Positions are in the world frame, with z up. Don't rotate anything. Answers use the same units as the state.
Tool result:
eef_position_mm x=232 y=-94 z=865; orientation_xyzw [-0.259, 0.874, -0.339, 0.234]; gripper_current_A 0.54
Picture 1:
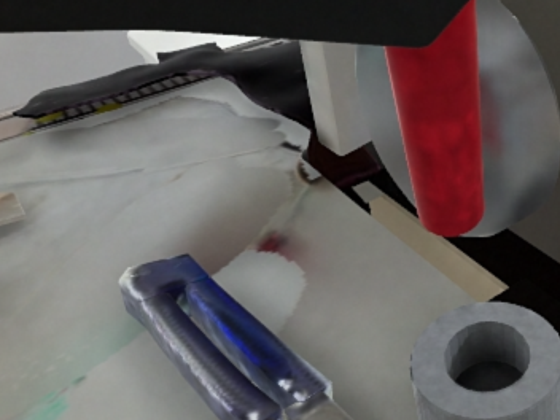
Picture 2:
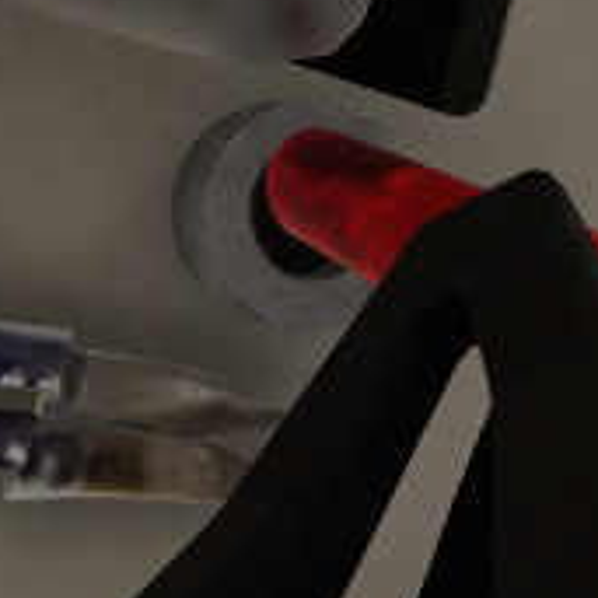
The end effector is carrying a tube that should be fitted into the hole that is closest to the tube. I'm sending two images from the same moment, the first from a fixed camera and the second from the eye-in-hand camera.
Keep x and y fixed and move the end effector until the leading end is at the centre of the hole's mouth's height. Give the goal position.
x=232 y=-94 z=835

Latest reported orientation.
[-0.259, 0.874, -0.339, 0.234]
